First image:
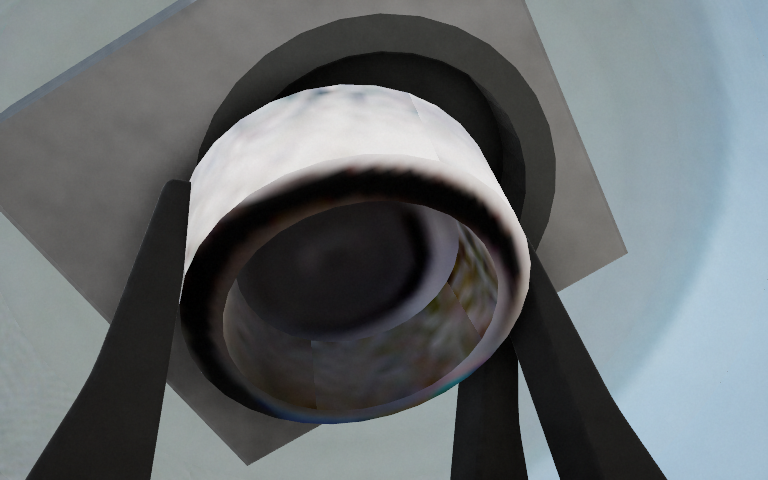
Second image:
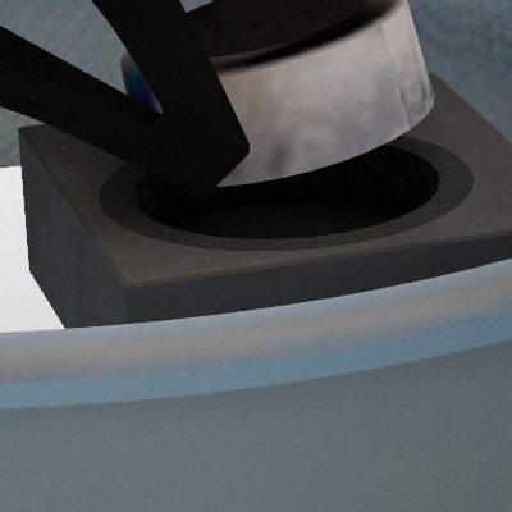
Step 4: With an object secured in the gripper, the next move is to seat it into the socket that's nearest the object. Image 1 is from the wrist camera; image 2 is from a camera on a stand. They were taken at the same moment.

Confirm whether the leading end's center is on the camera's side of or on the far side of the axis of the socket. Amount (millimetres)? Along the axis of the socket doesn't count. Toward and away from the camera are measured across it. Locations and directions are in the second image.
8.5 mm to the far side

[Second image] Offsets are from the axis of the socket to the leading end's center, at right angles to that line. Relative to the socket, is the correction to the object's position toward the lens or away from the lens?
Toward the lens

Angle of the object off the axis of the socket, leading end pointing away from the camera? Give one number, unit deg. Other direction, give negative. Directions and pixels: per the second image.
-1
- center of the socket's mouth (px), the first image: x=382, y=205
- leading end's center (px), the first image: x=343, y=233
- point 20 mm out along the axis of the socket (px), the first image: x=403, y=253
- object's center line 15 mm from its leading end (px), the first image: x=357, y=288
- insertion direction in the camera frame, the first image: [-0.18, -0.44, 0.88]
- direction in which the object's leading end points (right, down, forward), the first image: [-0.20, -0.59, 0.79]
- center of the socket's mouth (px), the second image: x=284, y=186
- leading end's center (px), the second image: x=286, y=129
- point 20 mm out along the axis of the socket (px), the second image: x=279, y=81
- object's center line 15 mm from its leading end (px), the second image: x=267, y=53
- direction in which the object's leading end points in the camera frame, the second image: [0.25, 0.91, 0.32]
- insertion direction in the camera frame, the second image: [0.08, 0.93, 0.36]
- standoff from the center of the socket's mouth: 8.0 mm
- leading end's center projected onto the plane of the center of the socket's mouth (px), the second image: x=288, y=170
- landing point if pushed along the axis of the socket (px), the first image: x=337, y=215

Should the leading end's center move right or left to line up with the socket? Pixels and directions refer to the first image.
right

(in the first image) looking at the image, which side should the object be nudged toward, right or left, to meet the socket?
right
